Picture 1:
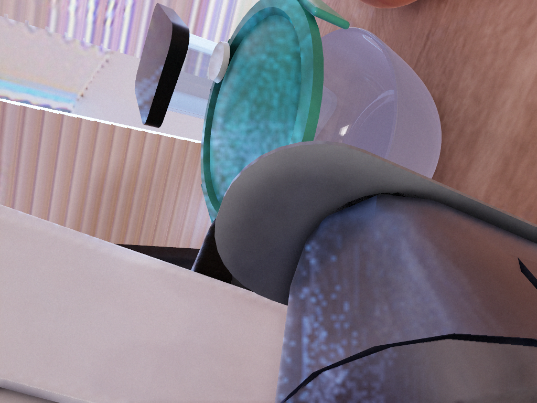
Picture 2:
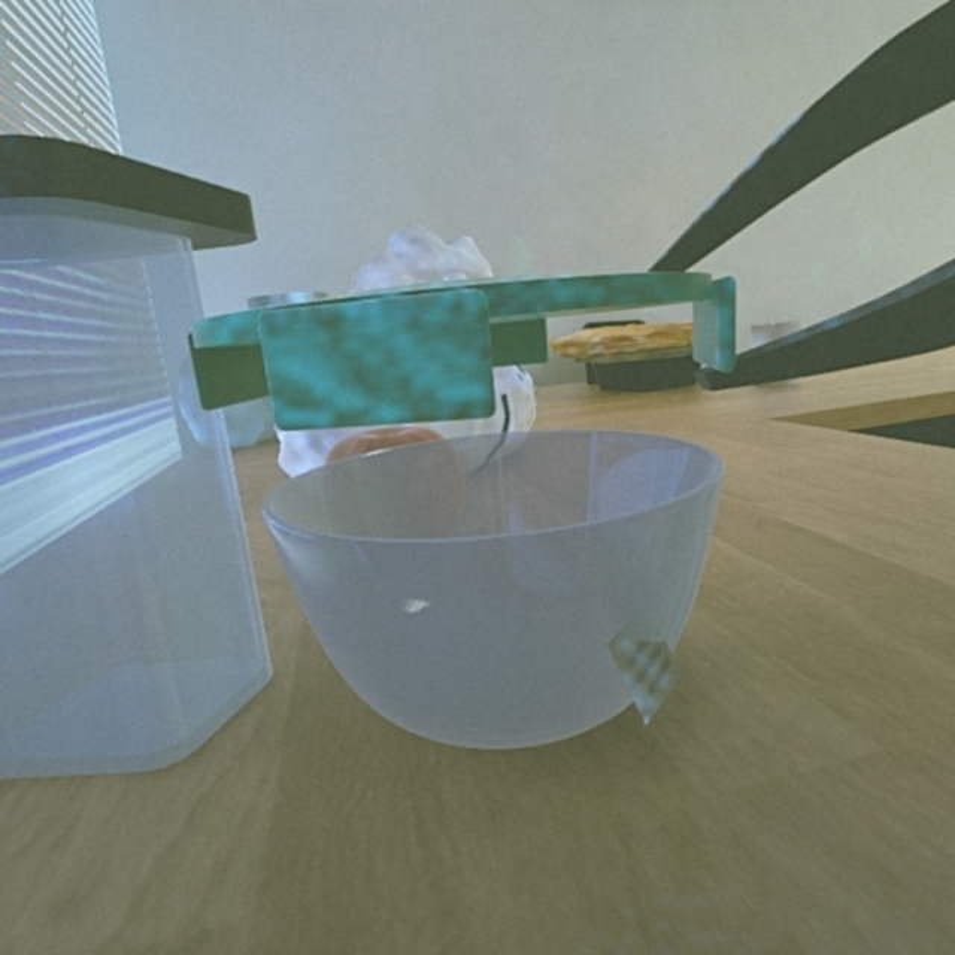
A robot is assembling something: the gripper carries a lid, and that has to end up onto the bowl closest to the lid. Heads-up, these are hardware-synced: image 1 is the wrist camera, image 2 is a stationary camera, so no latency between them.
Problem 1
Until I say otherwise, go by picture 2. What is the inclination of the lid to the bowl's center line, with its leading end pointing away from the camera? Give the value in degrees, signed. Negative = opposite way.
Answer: 1

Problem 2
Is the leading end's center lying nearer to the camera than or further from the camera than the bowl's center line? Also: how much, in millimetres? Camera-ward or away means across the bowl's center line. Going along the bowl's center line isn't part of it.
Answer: nearer, 2 mm

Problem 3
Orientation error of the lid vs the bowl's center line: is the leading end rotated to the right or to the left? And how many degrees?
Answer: 0 degrees
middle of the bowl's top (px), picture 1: x=314, y=135
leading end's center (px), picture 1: x=275, y=125
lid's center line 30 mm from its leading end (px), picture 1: x=233, y=115
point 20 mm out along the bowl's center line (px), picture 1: x=289, y=128
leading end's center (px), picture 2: x=461, y=385
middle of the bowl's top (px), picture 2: x=489, y=467
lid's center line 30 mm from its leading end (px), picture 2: x=451, y=282
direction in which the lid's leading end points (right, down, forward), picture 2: [0.09, 0.97, 0.24]
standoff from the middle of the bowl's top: 27 mm
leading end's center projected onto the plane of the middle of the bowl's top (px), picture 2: x=469, y=470
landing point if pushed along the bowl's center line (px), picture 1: x=308, y=134
